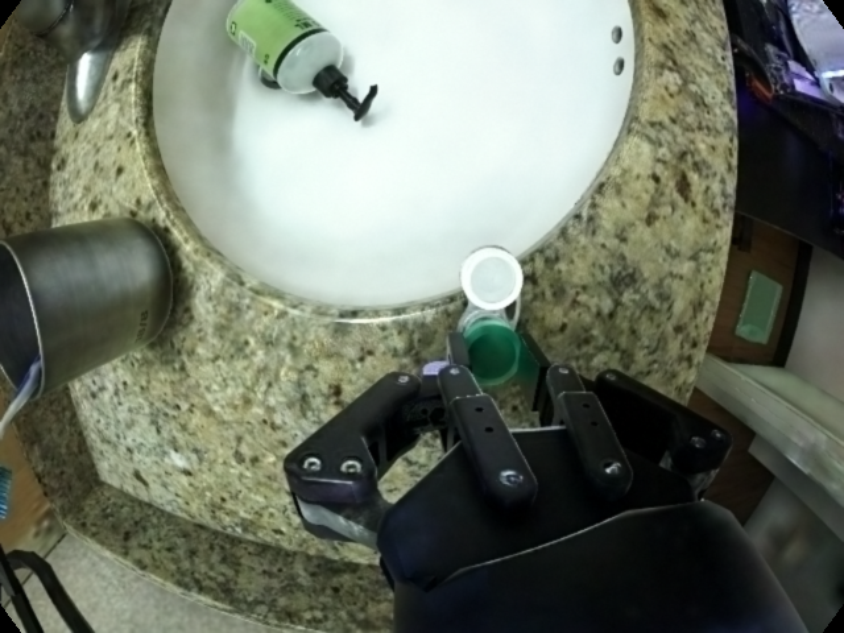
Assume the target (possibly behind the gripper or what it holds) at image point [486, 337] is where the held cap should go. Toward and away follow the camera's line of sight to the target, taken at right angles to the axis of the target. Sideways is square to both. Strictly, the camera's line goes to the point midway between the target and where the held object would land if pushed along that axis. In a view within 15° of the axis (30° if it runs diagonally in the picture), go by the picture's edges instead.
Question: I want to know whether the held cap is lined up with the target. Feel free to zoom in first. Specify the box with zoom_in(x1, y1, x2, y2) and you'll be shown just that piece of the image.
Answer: zoom_in(420, 280, 560, 420)
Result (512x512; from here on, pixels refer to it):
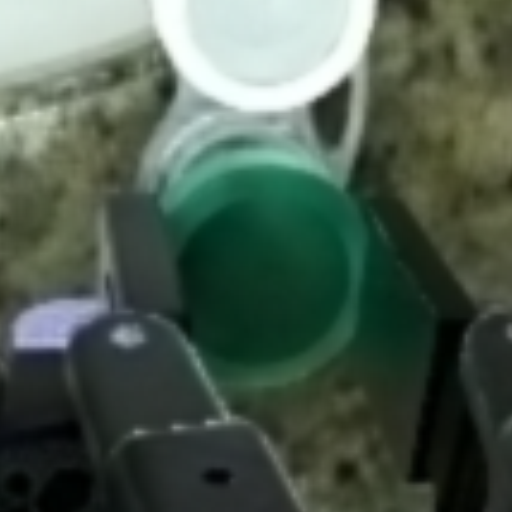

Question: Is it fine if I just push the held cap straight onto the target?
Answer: No. Shift the held cap 2 mm right and 2 mm to the near side. Then slide it straight on.
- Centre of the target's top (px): (244, 211)
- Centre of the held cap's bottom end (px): (250, 257)
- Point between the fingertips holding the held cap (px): (251, 256)
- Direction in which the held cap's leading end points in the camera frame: [0.01, -0.26, 0.96]
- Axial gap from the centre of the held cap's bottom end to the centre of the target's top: 12 mm
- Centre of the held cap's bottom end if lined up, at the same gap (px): (260, 240)
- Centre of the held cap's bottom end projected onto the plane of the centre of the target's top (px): (236, 227)
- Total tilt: 0.3°
